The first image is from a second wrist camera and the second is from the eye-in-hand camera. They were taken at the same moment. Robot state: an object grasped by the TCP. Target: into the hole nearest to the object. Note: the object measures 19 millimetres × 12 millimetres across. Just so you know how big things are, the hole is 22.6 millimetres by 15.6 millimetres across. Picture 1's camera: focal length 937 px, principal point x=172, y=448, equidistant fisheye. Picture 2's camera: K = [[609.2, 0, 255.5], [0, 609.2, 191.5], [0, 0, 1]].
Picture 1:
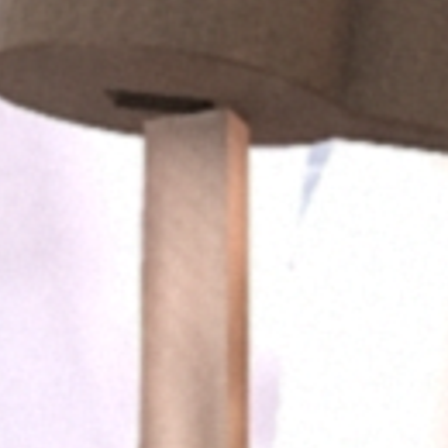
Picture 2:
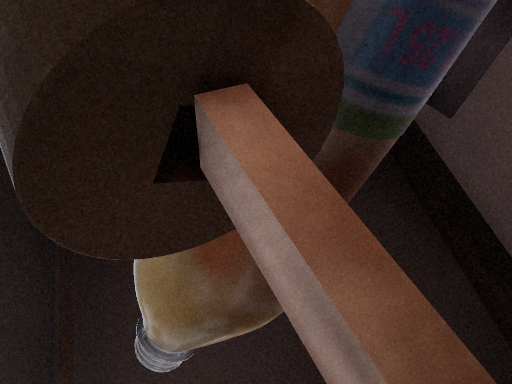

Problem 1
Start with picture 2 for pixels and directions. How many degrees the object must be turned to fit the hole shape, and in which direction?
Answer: 19° clockwise
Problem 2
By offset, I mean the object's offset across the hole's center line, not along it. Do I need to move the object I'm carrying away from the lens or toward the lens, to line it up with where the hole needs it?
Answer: I need to move it away from the lens.
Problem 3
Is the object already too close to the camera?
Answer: Yes
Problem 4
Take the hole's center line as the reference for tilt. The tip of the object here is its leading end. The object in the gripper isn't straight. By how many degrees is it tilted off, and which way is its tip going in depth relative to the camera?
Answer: 11°, tip away from the camera
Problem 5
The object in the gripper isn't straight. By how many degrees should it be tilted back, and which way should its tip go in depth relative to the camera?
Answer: 11°, tip toward the camera
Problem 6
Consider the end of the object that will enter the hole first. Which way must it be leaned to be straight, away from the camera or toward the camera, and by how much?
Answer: Toward the camera, 11°
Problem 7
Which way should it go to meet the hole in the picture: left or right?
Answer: Left
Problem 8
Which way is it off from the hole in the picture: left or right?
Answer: Right
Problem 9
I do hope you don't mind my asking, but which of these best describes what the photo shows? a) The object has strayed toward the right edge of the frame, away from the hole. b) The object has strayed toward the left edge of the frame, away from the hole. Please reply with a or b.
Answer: a
